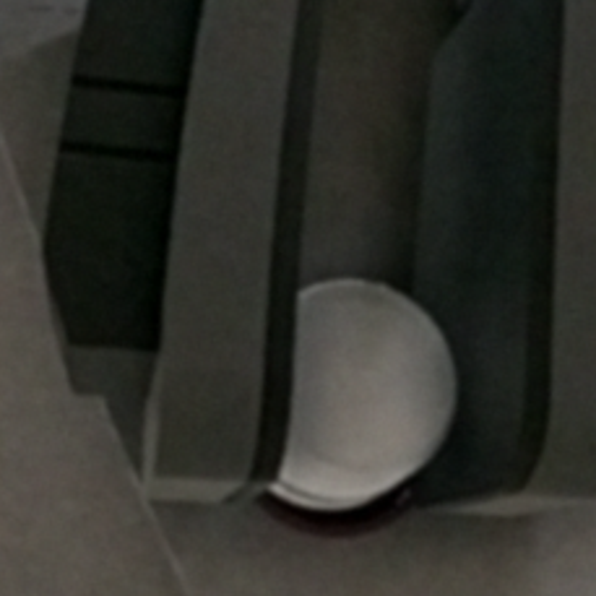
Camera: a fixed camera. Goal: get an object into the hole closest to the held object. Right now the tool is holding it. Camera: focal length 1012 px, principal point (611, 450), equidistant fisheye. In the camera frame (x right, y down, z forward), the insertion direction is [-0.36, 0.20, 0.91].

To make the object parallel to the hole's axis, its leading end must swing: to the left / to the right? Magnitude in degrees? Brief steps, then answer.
Leading end at (326, 409)
10 mm back along its center line: (362, 375)
If it were straight, that would be at (342, 370)
The difference has a component of 20.3 px to the right
At about 16.22 px/mm, that's 20.3 / 16.22 = 1.3 mm
Its tail end leans asin(1.3 / 10) = 7° that way, so its leading end points to the left
=> Right, 7 degrees

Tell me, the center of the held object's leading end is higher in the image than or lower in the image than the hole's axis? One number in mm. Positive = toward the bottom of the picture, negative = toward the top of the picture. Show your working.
Leading end at (326, 409), hole at (335, 433)
Gap along the axis ≈ 9.7 mm
Pushed straight in, it lands at (314, 439)
Its miss has a component of 7.7 px toward the bottom of the picture
Scale that way ≈ 12.32 px/mm
Offset = 7.7 / 12.32 = 0.6 mm
=> 0.6

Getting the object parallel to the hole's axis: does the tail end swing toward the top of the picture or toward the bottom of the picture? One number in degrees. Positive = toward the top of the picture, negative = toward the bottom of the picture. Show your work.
Leading end at (326, 409)
10 mm back along its center line: (362, 375)
If it were straight, that would be at (342, 370)
The difference has a component of 3.0 px toward the bottom of the picture
At about 15.8 px/mm, that's 3.0 / 15.8 = 0.2 mm
Its tail end leans asin(0.2 / 10) = 1° that way, so its leading end points toward the top of the picture
=> 1

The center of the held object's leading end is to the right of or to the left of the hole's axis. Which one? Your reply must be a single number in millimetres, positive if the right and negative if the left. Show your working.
Leading end at (326, 409), hole at (335, 433)
Gap along the axis ≈ 9.7 mm
Pushed straight in, it lands at (314, 439)
Its miss has a component of 20.2 px to the left
Scale that way ≈ 12.43 px/mm
Offset = 20.2 / 12.43 = 1.6 mm
=> -1.6

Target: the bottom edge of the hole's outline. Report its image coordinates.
(330, 528)

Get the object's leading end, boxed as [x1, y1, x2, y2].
[227, 315, 421, 508]

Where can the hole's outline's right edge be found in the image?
(428, 441)

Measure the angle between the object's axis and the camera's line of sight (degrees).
18 degrees

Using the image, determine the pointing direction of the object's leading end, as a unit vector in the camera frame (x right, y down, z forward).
[-0.48, 0.17, 0.86]

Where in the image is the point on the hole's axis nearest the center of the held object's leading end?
(349, 403)
